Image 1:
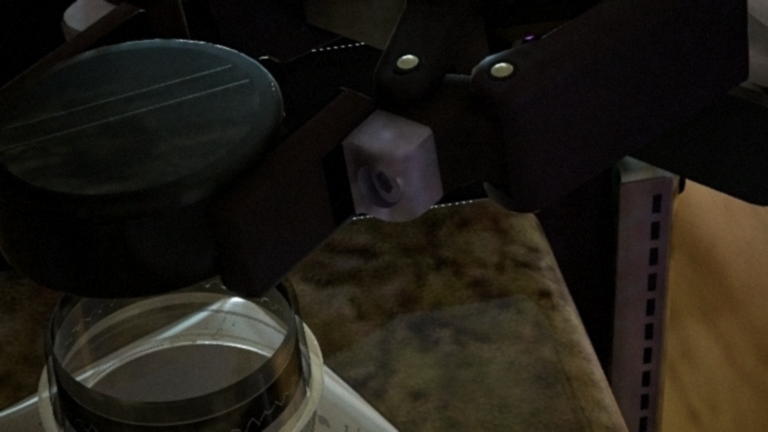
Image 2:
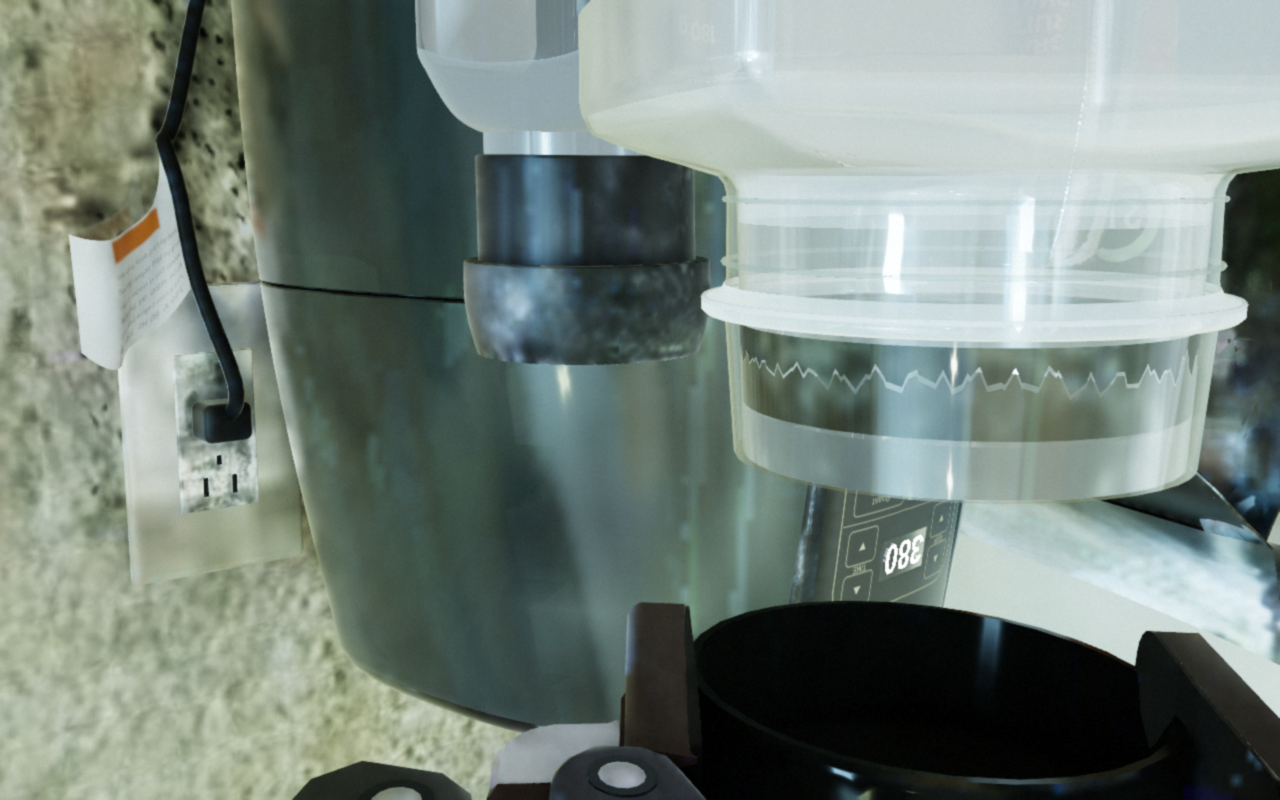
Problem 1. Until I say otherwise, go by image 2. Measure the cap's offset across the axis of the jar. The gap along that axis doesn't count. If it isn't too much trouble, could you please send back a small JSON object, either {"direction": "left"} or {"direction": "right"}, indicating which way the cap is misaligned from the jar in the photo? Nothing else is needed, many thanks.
{"direction": "left"}
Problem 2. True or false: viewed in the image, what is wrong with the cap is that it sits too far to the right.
False
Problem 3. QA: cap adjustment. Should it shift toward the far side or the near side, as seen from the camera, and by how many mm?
Far side, 1.1 mm
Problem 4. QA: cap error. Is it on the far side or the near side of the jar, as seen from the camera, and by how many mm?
Near side, 1.1 mm
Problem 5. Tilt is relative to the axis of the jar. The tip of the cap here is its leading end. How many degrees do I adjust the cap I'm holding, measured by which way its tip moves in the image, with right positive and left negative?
-4°
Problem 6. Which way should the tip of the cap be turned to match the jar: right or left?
Left
